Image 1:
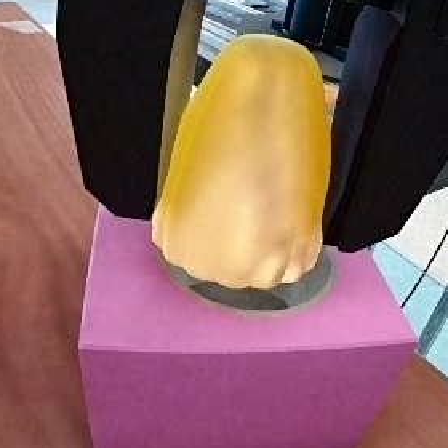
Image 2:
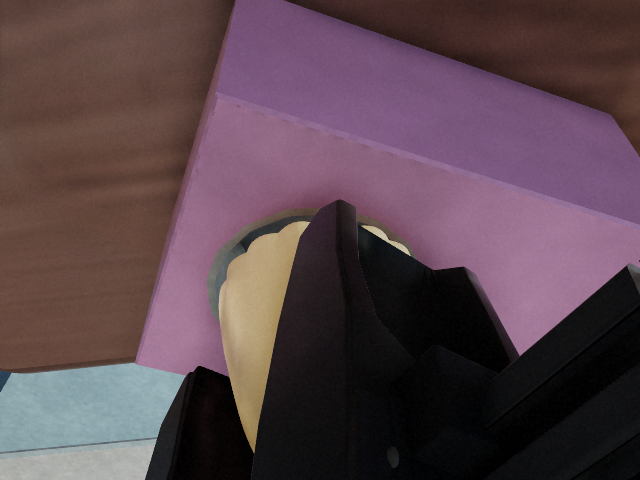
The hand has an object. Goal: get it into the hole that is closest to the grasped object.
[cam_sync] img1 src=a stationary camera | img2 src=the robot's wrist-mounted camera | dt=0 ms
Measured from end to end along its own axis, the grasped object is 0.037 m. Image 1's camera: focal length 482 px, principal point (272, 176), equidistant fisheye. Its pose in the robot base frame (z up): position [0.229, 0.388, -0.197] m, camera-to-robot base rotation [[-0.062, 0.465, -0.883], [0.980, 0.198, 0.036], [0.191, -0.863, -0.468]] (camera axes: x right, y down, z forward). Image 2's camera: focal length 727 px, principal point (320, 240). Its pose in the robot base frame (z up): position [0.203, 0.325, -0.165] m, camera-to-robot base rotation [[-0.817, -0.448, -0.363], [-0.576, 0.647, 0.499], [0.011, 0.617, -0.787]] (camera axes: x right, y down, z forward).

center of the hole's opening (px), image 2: (316, 296)
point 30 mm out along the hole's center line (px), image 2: (317, 455)
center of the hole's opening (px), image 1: (249, 249)
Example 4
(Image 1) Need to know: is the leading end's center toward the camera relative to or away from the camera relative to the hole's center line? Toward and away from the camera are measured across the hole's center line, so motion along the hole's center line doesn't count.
toward
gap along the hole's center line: 2 mm
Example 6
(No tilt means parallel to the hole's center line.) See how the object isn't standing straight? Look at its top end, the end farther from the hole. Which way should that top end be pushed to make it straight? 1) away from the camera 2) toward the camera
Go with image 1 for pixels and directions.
2
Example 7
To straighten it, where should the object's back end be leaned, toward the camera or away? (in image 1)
It should be leaned toward the camera.
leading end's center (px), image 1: (236, 239)
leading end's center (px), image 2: (320, 293)
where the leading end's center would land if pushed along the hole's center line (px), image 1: (234, 250)
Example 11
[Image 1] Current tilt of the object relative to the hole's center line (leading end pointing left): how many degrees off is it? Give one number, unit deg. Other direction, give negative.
0
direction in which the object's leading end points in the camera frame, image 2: [-0.08, -0.65, 0.75]
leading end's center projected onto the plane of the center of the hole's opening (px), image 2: (320, 283)
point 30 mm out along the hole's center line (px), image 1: (281, 100)
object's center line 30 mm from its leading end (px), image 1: (267, 80)
